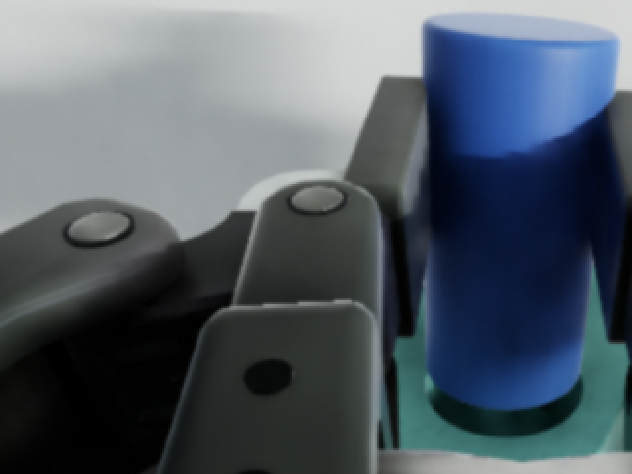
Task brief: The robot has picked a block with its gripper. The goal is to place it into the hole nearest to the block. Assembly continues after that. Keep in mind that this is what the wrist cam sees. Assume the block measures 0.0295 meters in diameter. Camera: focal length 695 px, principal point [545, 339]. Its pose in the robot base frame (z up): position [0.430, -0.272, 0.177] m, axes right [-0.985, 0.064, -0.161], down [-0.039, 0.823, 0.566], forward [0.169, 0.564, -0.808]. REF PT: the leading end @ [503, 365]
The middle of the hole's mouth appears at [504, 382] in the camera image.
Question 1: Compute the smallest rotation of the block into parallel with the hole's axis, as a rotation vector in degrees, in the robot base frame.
[-5, 1, 0]
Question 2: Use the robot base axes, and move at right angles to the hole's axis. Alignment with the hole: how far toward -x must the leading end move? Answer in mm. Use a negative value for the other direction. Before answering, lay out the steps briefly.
Move to the right ≈ 0.4 mm, along [-0.97, 0.13, -0.19]
Move further from the camera ≈ -0.2 mm, along [0.18, -0.02, -0.98]
x: 0.4 × -0.97 + -0.2 × 0.18 = -0.4 mm
Answer: 0.4
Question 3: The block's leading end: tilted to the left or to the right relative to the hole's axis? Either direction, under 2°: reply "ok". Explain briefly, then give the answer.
Leading end at [503, 365]
50 mm back along its center line: [518, 95]
If it were straight, that would be at [512, 102]
The difference has a component of 6.0 px to the right
At about 6.58 px/mm, that's 6.0 / 6.58 = 0.9 mm
Its tail end leans asin(0.9 / 50) = 1° that way, so its leading end points to the left
Answer: ok
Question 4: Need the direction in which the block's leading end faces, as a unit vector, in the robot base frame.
[0.13, 0.99, 0.08]
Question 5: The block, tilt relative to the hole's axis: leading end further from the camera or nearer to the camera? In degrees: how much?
nearer, 5°
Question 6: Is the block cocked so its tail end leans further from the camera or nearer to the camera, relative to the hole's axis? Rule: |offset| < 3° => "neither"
further
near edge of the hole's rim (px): [502, 437]
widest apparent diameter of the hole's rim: 158 px
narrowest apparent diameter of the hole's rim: 100 px
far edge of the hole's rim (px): [505, 336]
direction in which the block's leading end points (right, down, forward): [-0.08, 0.85, 0.51]
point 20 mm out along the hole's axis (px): [507, 295]
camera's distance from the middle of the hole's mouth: 13.6 cm
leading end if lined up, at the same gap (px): [504, 366]
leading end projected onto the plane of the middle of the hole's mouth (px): [502, 381]
